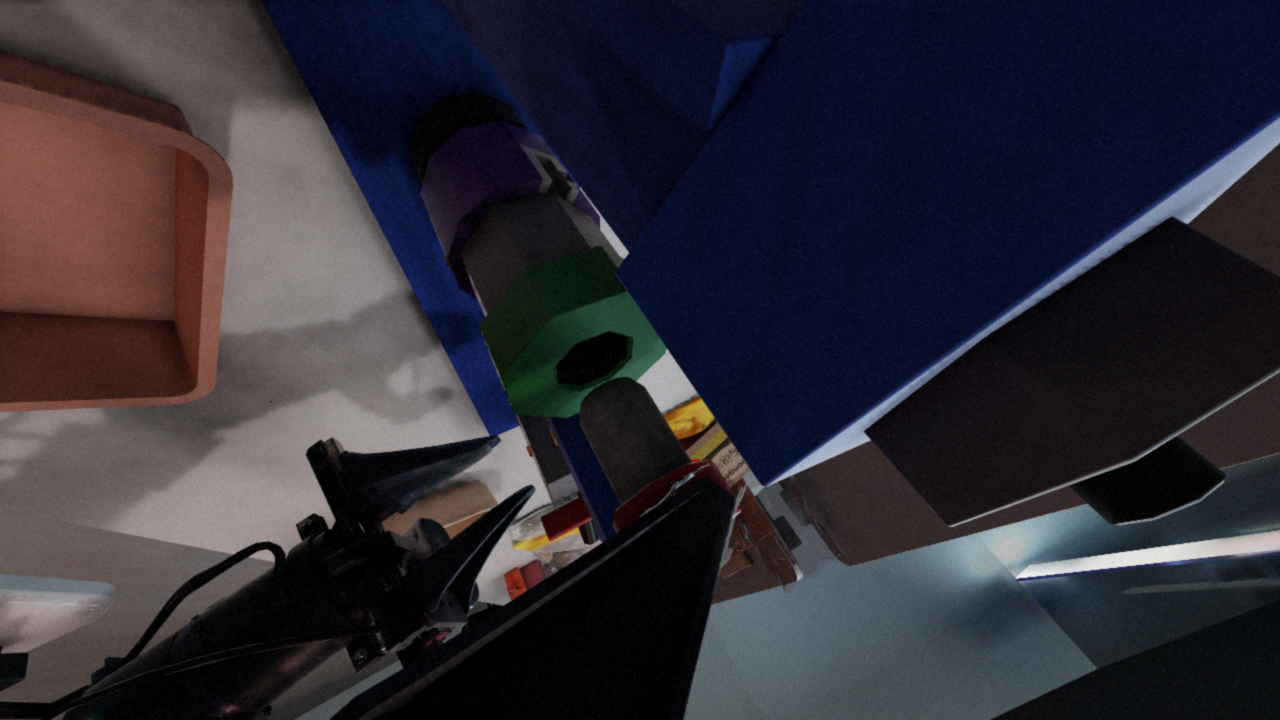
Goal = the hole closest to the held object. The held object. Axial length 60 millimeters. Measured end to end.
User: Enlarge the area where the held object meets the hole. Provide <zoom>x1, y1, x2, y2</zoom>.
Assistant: <zoom>440, 280, 730, 570</zoom>
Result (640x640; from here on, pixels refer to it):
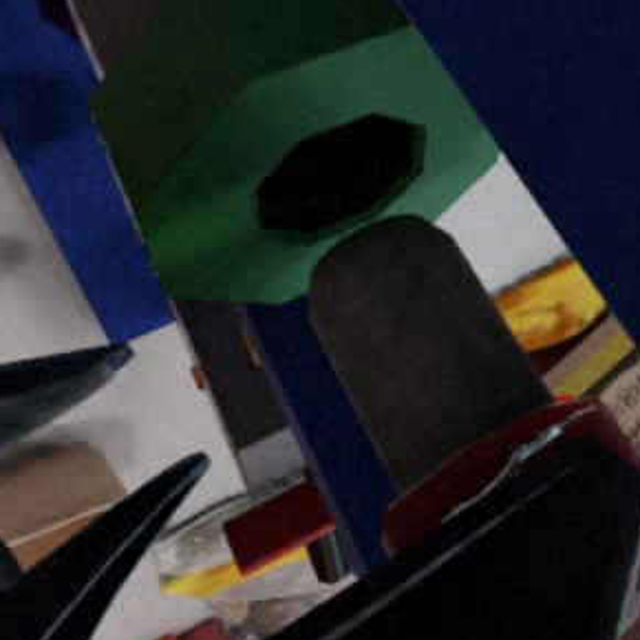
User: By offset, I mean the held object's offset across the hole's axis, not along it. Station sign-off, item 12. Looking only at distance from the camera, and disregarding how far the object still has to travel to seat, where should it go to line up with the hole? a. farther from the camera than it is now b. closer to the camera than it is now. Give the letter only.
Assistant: b
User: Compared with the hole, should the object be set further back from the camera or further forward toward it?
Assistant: Further forward
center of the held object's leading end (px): (369,255)
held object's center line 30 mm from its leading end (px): (465,425)
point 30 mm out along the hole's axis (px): (431,338)
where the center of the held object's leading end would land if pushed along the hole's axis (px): (334,193)
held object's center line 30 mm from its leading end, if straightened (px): (464,425)
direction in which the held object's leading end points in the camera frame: [-0.48, -0.75, 0.45]
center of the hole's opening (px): (341,181)
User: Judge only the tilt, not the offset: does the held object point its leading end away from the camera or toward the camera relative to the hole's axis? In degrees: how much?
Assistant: toward, 1 deg
